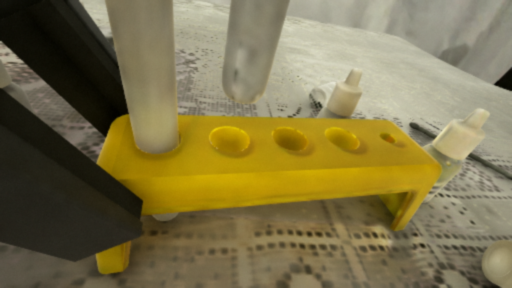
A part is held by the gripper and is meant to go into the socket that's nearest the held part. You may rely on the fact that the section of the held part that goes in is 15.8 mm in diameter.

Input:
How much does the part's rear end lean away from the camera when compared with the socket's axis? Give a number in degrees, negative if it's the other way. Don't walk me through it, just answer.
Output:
0.5
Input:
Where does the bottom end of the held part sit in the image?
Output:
(241, 96)
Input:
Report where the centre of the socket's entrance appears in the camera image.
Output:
(229, 138)
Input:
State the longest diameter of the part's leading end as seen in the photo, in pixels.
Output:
37 px
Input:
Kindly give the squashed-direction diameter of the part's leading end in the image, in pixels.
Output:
17 px
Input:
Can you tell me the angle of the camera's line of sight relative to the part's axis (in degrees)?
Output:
62.6°
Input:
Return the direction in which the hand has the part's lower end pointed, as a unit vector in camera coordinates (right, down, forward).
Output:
[-0.21, 0.76, 0.61]
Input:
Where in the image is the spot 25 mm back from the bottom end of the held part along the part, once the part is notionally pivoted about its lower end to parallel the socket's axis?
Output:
(253, 21)
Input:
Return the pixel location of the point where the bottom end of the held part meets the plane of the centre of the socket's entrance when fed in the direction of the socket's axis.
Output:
(235, 139)
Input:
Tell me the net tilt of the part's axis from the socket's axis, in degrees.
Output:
2.0°
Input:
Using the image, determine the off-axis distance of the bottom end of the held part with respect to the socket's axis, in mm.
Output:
2.1 mm
